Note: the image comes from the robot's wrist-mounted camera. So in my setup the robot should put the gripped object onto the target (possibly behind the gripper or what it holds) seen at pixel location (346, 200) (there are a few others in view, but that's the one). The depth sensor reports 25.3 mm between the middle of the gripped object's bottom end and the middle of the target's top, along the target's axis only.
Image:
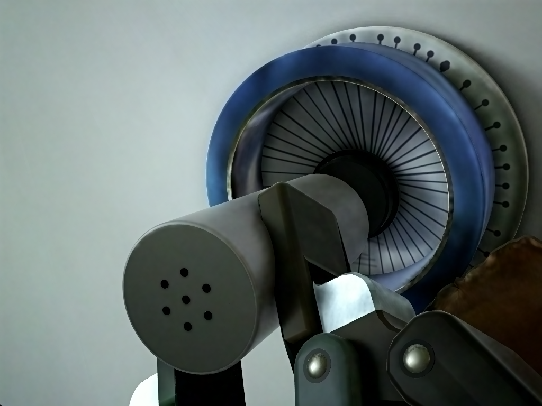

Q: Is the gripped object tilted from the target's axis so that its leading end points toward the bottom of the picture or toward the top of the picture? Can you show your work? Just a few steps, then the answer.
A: Leading end at (319, 223)
50 mm back along its center line: (249, 263)
If it were straight, that would be at (243, 286)
The difference has a component of 23.2 px toward the top of the picture
At about 3.83 px/mm, that's 23.2 / 3.83 = 6.1 mm
Its tail end leans asin(6.1 / 50) = 7° that way, so its leading end points toward the bottom of the picture
=> down
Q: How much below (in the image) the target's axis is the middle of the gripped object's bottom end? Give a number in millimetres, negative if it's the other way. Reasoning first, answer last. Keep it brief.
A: Leading end at (319, 223), target at (346, 200)
Gap along the axis ≈ 25.3 mm
Pushed straight on, it lands at (346, 201)
Its miss has a component of 1.3 px toward the bottom of the picture
Scale that way ≈ 2.75 px/mm
Offset = 1.3 / 2.75 = 0.5 mm
=> 0.5
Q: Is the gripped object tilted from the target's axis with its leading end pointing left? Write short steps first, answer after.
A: Leading end at (319, 223)
50 mm back along its center line: (249, 263)
If it were straight, that would be at (243, 286)
The difference has a component of 5.7 px right
At about 3.77 px/mm, that's 5.7 / 3.77 = 1.5 mm
Its tail end leans asin(1.5 / 50) = 2° that way, so its leading end points left
=> yes
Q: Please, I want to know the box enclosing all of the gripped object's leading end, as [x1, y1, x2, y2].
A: [273, 174, 368, 272]
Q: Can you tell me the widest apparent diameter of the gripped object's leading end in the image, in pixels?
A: 101 px
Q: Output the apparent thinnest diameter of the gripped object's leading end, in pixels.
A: 93 px
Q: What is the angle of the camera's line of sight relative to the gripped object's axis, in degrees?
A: 23°
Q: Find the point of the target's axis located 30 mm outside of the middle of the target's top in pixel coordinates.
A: (314, 227)
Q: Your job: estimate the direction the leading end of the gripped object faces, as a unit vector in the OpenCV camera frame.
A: [0.41, -0.16, 0.90]
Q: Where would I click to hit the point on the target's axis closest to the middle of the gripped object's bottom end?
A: (319, 222)
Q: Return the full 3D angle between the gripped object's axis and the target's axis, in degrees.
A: 7°
